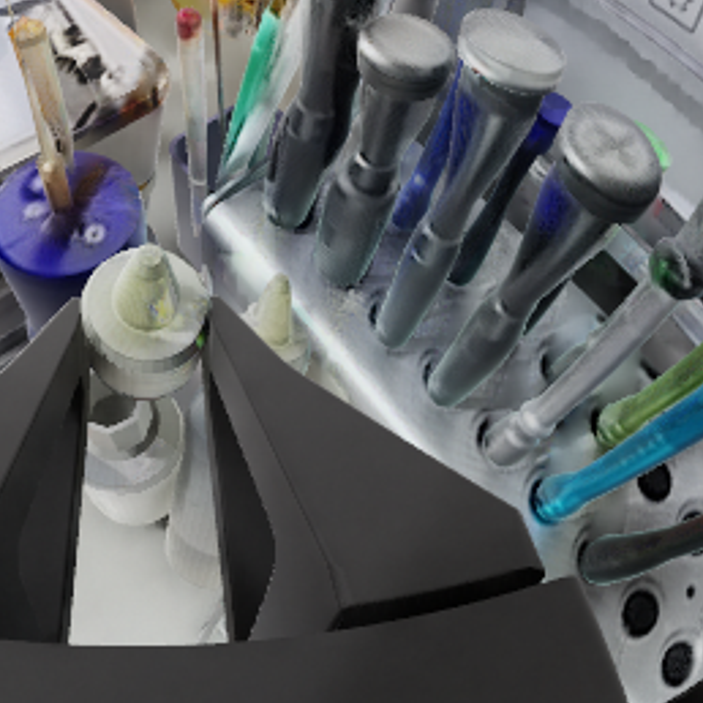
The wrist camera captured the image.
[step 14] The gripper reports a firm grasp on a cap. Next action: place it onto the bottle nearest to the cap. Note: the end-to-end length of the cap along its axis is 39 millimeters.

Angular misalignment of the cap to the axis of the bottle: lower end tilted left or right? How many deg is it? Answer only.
left, 4 degrees

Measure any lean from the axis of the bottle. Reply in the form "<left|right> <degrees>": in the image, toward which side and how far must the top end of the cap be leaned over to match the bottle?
left 4

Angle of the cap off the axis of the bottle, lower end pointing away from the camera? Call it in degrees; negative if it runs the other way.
5

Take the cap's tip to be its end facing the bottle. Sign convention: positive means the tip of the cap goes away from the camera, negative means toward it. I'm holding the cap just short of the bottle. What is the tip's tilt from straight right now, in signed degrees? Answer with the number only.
5

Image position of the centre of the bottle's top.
(107,397)

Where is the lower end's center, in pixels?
(143,346)

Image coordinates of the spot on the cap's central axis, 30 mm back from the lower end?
(144,279)

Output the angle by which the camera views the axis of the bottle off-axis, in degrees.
21 degrees

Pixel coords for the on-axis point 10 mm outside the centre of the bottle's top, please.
(100,382)

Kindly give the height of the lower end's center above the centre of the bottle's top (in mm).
25.3 mm

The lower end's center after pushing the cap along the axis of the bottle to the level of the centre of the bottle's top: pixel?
(153,388)
